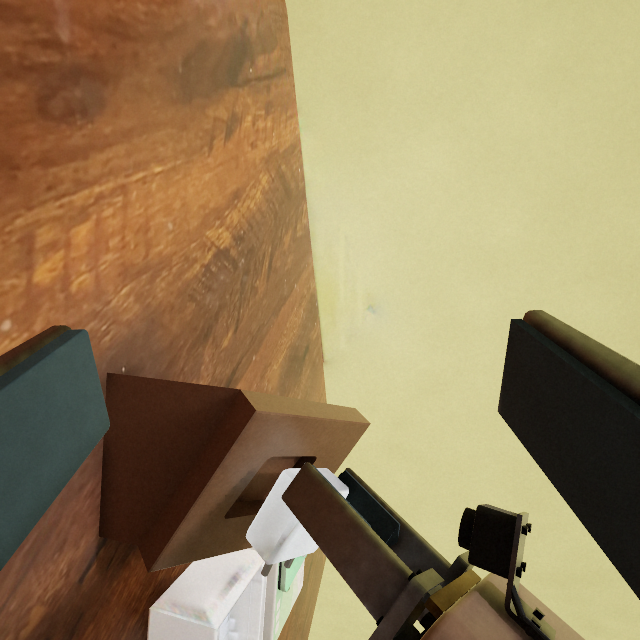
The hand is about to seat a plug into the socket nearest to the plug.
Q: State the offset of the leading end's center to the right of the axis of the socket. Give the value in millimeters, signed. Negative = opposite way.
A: 2.5
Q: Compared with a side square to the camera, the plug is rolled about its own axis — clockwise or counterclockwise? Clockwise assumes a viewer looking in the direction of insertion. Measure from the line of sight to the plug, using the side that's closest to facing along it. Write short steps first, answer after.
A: Across its leading end, its midline runs from x=270, y=531 to x=305, y=466
Square to the camera, that would run from x=261, y=529 to x=312, y=470
So it's rolled about 27° counterclockwise
So: Counterclockwise
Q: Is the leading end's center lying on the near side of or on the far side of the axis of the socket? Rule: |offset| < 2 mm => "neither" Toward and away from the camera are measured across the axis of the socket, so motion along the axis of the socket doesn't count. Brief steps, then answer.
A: Leading end at x=287, y=499, socket at x=273, y=486
Gap along the axis ≈ 14.3 mm
Pushed straight in, it lands at x=274, y=480
Its miss has a component of 3.6 px to the near side
Scale that way ≈ 0.77 px/mm
Offset = 3.6 / 0.77 = 4.7 mm
So: Near side
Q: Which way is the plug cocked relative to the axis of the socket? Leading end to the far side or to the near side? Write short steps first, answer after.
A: Leading end at x=287, y=499
10 mm back along its center line: x=299, y=510
If it were straight, that would be at x=297, y=513
The difference has a component of 0.5 px to the near side
At about 0.71 px/mm, that's 0.5 / 0.71 = 0.7 mm
Its rear end leans asin(0.7 / 10) = 4° that way, so its leading end points to the far side
So: Far side
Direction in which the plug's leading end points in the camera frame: [-0.68, -0.38, 0.62]
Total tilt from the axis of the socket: 9 deg
